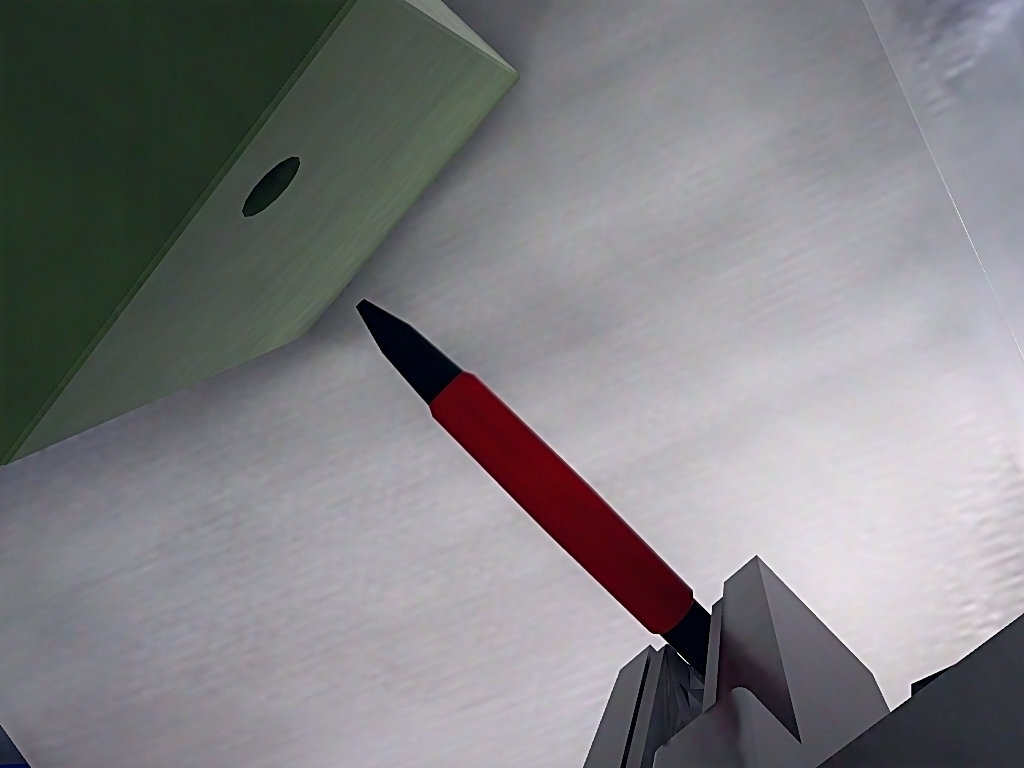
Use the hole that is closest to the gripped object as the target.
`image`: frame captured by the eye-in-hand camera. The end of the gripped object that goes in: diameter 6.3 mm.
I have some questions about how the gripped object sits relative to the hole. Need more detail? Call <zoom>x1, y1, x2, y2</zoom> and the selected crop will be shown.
<zoom>140, 20, 680, 560</zoom>
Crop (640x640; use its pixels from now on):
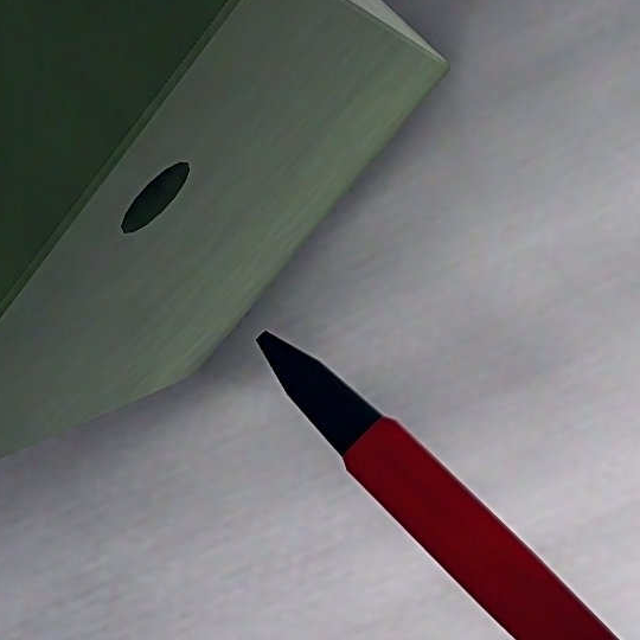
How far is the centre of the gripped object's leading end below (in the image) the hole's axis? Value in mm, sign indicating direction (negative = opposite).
2
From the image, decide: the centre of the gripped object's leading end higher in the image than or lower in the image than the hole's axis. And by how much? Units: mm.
lower, 2 mm
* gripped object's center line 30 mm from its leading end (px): (515, 588)
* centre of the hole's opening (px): (155, 198)
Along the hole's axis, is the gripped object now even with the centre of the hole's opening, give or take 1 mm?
no
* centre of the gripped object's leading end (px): (261, 335)
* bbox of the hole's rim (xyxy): [121, 162, 189, 232]
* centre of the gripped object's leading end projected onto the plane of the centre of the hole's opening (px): (123, 207)
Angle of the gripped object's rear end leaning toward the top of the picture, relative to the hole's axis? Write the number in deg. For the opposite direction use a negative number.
-2
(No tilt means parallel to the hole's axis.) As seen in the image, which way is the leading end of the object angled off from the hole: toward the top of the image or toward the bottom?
top
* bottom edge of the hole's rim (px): (123, 232)
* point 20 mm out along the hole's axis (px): (323, 354)
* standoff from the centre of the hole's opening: 16 mm
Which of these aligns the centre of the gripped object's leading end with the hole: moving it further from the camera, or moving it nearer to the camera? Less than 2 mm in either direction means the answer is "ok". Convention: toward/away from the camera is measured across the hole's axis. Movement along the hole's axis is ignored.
further
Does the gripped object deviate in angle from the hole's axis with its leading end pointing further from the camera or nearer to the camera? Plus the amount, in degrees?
further, 1 degree
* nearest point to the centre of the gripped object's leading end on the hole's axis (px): (286, 319)
